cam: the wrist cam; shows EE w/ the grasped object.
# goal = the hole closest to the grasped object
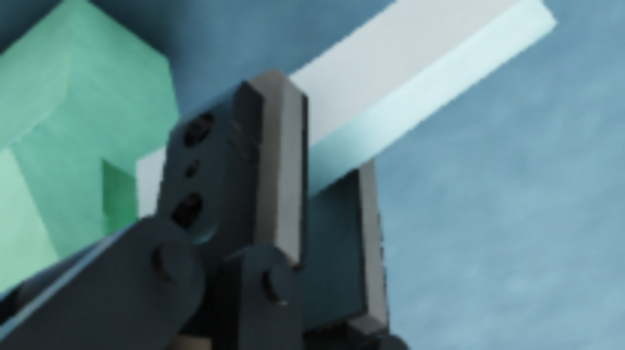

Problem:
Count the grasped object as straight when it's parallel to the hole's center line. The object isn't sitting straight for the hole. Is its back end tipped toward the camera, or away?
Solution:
Away

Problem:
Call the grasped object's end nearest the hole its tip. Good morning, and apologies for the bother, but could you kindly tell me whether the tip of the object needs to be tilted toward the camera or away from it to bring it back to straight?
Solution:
Away

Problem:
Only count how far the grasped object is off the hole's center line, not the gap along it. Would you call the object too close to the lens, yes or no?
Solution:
No

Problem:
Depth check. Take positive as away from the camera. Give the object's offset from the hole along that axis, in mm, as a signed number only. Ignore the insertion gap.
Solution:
+1.9

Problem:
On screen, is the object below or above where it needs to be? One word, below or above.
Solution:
below

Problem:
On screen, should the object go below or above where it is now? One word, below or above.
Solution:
above

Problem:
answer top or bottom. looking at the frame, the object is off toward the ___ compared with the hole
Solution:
bottom
